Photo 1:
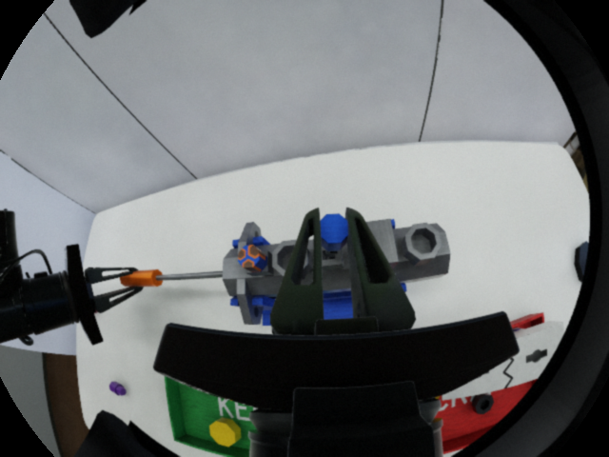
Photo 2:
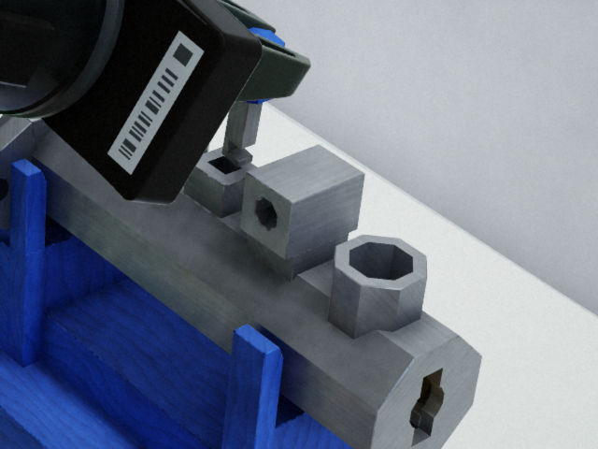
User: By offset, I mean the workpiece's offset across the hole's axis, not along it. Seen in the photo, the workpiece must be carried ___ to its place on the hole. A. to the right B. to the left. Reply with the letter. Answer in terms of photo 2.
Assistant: B
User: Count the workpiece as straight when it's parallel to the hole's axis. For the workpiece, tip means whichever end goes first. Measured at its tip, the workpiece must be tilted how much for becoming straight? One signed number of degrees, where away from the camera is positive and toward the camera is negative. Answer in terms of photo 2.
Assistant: -7°
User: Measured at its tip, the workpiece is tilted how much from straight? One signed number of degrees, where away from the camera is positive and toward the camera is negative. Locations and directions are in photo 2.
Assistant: +7°
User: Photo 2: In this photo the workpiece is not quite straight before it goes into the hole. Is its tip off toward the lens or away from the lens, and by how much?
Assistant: Away from the lens, 7°
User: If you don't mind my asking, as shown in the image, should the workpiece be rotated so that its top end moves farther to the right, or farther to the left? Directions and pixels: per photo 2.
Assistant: Its top end should move 4° farther to the left.
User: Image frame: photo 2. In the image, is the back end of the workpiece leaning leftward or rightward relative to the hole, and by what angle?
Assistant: Rightward, 4°
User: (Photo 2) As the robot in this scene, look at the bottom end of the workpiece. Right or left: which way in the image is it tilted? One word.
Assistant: left
